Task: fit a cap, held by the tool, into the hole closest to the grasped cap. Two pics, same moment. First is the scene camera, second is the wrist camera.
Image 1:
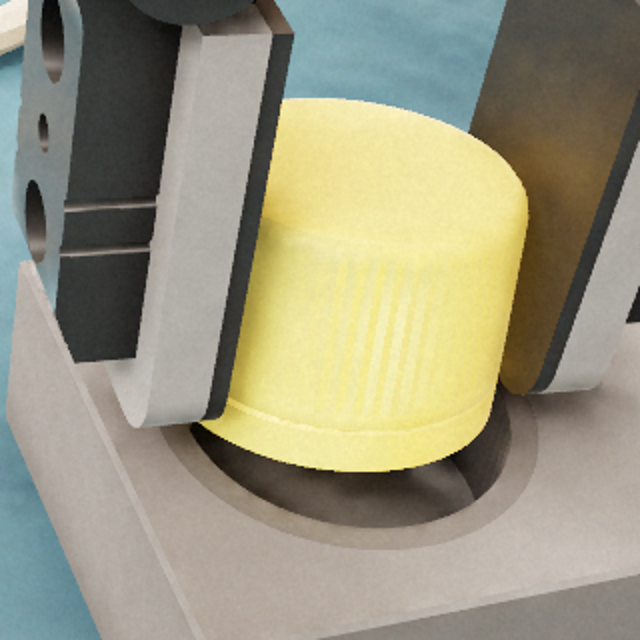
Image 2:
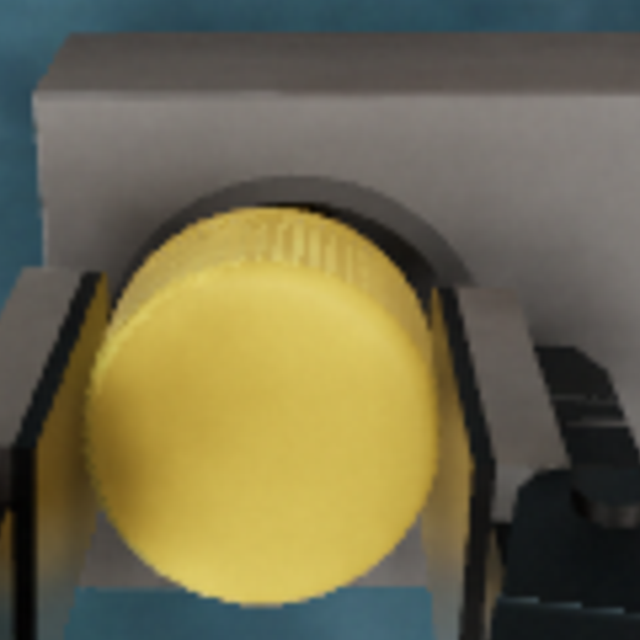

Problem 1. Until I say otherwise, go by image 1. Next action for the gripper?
Tilt the cap's back end 4° to the right and 9° nearer to the camera, pivoting on its leading end. Shift the cap 2.3 mm to the right and 0.8 mm further from the camera. Then slide it straight in.
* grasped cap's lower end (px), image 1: (327, 376)
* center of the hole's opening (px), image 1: (347, 406)
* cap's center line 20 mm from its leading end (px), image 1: (361, 169)
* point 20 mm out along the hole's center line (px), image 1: (392, 228)
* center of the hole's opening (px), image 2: (297, 357)
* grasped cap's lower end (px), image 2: (269, 368)
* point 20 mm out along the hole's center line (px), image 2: (287, 464)
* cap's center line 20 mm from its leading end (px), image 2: (261, 438)
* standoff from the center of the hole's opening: 3.5 mm
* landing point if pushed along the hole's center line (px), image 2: (271, 352)
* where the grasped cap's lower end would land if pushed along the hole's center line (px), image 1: (320, 406)
